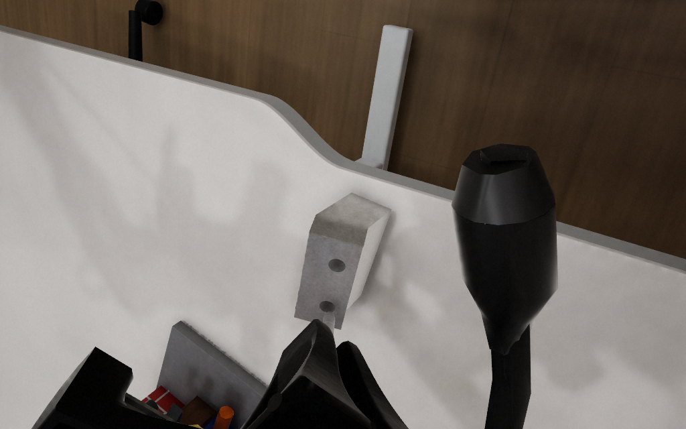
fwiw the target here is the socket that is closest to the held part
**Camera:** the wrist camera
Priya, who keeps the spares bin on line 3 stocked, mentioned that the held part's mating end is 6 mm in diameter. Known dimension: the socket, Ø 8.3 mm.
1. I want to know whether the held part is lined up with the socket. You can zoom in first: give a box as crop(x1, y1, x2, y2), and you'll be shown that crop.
crop(280, 260, 380, 360)
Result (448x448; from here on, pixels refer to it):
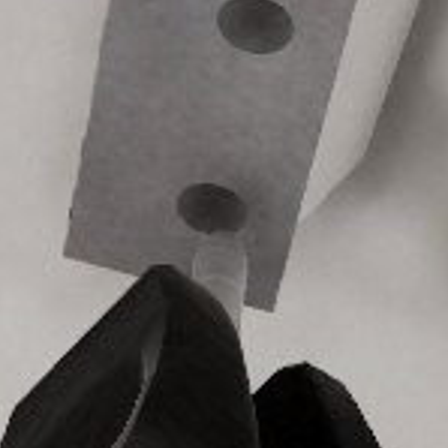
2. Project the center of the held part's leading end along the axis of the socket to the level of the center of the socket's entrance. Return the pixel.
[230, 215]
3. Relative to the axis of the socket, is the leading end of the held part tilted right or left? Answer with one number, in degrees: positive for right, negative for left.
-5
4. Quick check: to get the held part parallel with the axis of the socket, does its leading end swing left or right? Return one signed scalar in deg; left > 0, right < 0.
-5
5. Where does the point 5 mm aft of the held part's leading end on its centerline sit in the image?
[220, 267]
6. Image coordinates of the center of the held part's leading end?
[224, 238]
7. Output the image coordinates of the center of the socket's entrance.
[211, 209]
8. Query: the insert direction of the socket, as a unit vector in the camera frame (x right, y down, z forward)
[0.18, -0.58, 0.79]
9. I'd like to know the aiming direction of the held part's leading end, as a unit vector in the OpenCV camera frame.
[0.06, -0.48, 0.88]
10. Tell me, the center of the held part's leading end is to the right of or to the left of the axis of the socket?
Right
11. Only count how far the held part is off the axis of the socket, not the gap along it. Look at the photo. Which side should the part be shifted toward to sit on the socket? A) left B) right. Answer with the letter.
A
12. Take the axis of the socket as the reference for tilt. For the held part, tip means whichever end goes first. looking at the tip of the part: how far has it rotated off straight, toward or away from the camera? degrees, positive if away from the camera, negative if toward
+9°
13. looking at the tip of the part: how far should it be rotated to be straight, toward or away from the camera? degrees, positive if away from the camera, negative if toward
-9°
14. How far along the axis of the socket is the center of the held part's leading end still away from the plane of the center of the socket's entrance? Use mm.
3.6 mm
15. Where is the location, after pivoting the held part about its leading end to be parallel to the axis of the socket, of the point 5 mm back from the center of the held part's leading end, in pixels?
[214, 271]
